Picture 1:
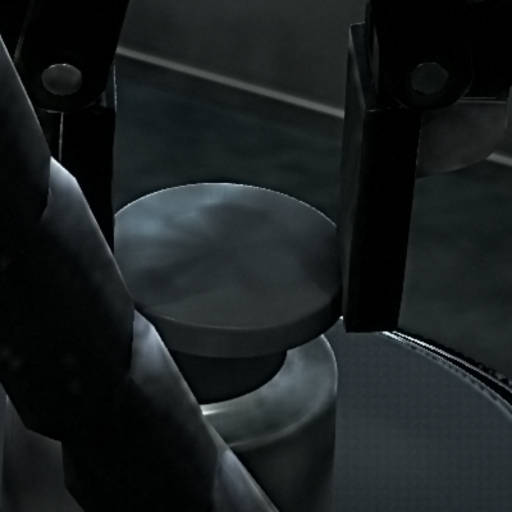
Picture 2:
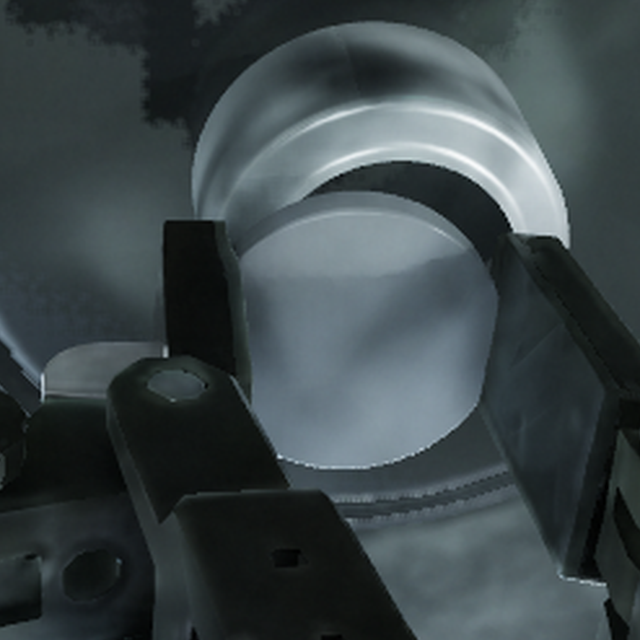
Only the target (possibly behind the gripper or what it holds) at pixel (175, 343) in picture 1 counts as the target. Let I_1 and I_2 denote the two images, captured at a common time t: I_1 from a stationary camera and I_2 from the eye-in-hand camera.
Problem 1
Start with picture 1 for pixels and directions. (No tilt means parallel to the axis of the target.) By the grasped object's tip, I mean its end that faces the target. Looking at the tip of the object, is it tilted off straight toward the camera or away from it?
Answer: Away
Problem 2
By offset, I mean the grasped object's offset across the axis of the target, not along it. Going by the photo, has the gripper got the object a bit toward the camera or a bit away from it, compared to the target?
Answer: A bit away from the camera, 2.8 mm.
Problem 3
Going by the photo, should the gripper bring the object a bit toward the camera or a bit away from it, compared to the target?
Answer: A bit toward the camera, 2.8 mm.
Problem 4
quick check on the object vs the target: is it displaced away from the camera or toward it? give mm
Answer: away from the camera, 2.8 mm
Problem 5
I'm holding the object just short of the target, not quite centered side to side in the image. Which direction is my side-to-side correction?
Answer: Leftward.
